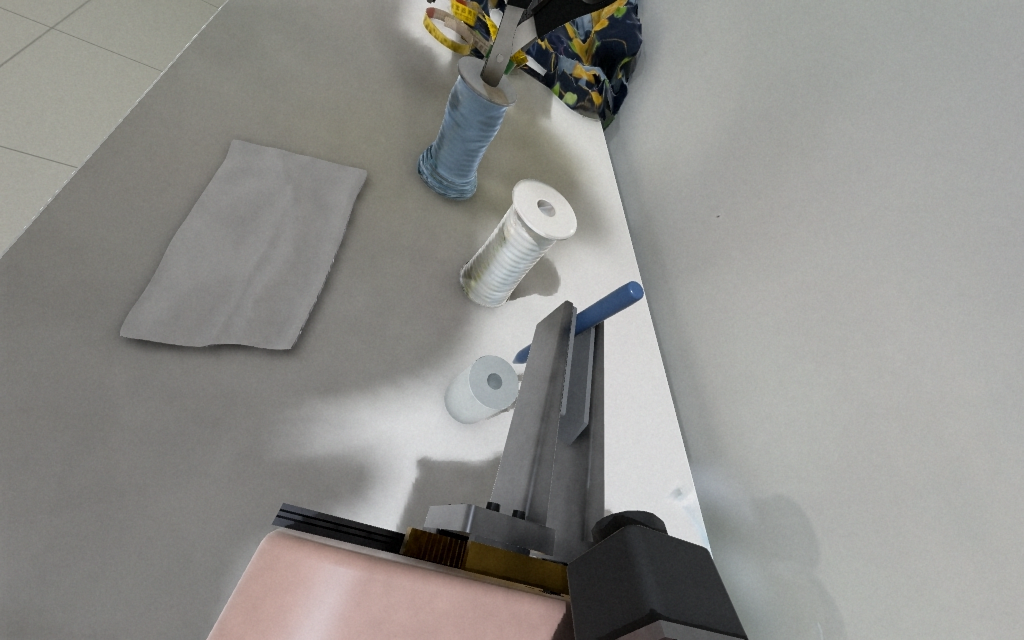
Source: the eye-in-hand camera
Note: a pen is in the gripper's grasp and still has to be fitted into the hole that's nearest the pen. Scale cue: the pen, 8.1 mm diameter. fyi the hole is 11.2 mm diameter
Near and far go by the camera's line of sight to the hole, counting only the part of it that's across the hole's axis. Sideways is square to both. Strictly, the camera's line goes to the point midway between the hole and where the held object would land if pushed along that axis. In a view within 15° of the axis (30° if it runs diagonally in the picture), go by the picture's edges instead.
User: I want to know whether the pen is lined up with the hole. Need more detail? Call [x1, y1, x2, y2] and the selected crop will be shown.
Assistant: [450, 320, 550, 420]
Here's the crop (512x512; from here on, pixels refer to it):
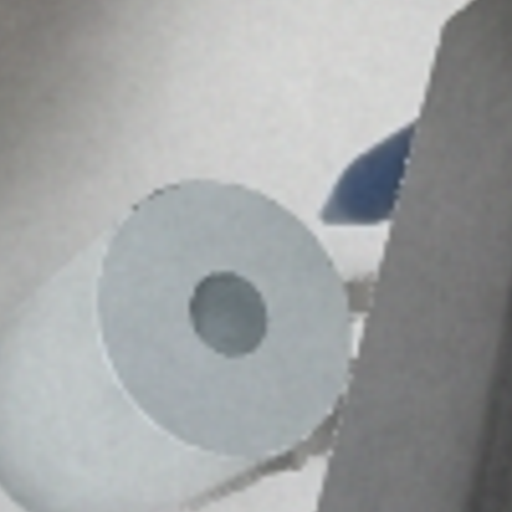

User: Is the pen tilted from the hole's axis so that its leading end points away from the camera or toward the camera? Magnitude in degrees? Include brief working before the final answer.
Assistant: Leading end at (322, 219)
10 mm back along its center line: (362, 195)
If it were straight, that would be at (364, 189)
The difference has a component of 5.4 px toward the camera
At about 7.09 px/mm, that's 5.4 / 7.09 = 0.8 mm
Its rear end leans asin(0.8 / 10) = 5° that way, so its leading end points away from the camera
Answer: 5 degrees away

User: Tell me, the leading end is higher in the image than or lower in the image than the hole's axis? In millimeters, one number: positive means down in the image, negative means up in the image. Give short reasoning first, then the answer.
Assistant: Leading end at (322, 219), hole at (229, 314)
Gap along the axis ≈ 28.7 mm
Pushed straight in, it lands at (216, 293)
Its miss has a component of 24.4 px up in the image
Scale that way ≈ 7.77 px/mm
Offset = 24.4 / 7.77 = 3.1 mm
Answer: -3.1

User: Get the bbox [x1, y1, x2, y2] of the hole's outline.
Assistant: [189, 272, 268, 356]

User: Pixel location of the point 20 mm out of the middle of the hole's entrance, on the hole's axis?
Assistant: (301, 265)

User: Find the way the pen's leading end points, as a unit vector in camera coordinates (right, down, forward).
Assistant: [-0.45, 0.37, 0.82]

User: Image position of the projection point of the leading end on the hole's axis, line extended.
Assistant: (336, 242)
